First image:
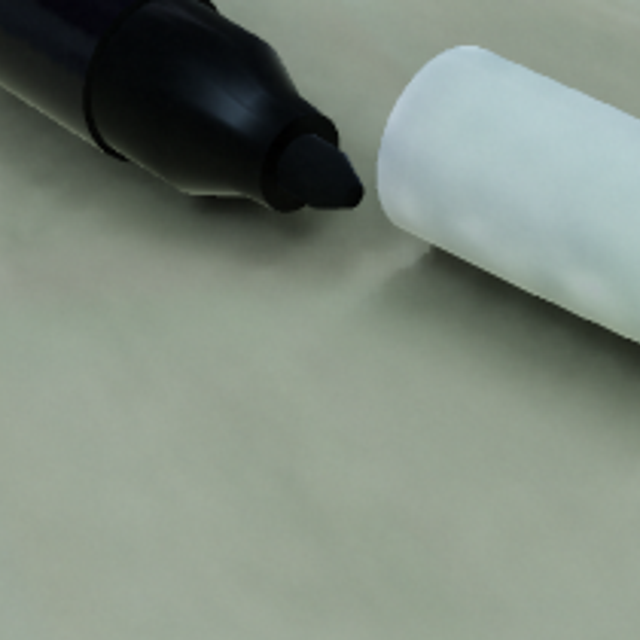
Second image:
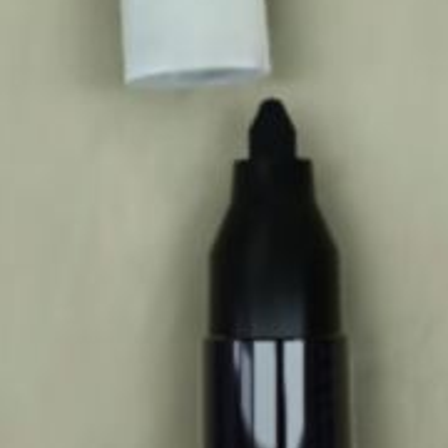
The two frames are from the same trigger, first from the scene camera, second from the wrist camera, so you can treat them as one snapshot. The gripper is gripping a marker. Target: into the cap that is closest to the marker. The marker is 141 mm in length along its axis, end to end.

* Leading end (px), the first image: [358, 198]
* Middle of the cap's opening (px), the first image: [443, 140]
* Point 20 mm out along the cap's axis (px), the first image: [255, 51]
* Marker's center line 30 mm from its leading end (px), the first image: [106, 45]
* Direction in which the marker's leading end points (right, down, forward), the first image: [0.70, 0.50, -0.50]
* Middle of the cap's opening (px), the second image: [198, 78]
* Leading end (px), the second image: [271, 97]
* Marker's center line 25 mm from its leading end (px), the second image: [275, 353]
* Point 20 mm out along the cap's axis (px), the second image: [212, 283]
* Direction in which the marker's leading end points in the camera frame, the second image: [-0.02, -0.98, 0.19]
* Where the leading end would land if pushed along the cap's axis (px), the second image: [269, 75]
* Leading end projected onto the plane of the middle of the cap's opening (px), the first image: [380, 209]

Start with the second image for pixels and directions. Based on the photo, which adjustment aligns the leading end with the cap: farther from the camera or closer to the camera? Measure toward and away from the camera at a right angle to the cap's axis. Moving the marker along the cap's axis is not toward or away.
Closer

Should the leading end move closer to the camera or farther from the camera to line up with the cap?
Closer

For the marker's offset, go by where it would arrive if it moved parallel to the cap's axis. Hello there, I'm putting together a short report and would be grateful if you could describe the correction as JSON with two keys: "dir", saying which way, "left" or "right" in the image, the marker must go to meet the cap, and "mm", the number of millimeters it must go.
{"dir": "left", "mm": 7.2}

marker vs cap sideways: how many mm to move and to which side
7.2 mm, left

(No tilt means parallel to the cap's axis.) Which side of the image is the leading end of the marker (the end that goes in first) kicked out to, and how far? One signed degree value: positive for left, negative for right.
-4°

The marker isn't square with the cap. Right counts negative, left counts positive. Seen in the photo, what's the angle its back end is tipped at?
4°

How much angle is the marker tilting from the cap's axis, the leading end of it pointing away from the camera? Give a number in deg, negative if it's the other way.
1

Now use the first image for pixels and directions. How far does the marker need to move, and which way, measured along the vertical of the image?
6.6 mm toward the top
